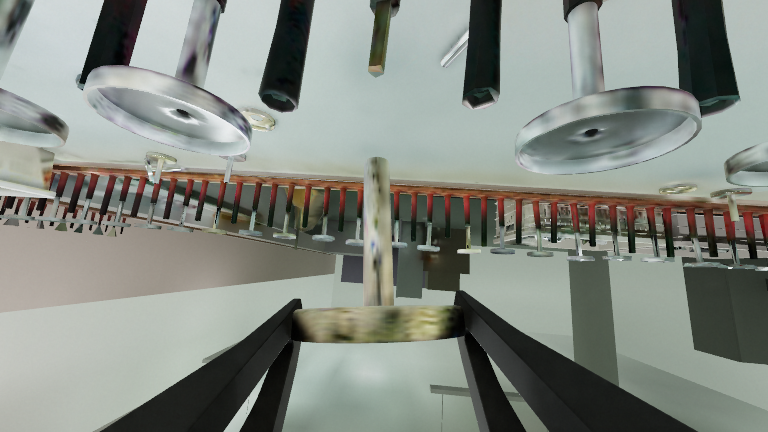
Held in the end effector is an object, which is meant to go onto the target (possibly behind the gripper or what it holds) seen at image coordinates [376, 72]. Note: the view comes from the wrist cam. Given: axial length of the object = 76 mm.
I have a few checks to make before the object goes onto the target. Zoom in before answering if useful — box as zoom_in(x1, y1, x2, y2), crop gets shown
zoom_in(260, 40, 460, 240)
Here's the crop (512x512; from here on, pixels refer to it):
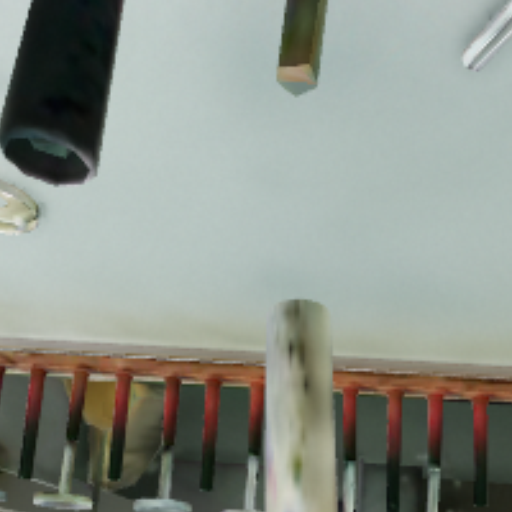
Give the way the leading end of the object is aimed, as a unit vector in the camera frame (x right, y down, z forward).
[-0.02, -0.94, 0.35]
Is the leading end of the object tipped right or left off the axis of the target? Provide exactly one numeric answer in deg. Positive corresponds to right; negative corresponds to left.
-5
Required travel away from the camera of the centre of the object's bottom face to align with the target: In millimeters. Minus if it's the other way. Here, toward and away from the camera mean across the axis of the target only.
-5
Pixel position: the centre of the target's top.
(297, 82)
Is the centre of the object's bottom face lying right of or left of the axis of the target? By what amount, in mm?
4 mm right
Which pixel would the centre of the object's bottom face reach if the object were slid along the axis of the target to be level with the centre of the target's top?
(316, 103)
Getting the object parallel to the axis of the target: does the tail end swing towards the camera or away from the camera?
Away
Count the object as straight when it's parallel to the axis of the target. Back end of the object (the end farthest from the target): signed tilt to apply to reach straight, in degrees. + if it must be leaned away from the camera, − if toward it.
10°
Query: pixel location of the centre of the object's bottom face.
(298, 317)
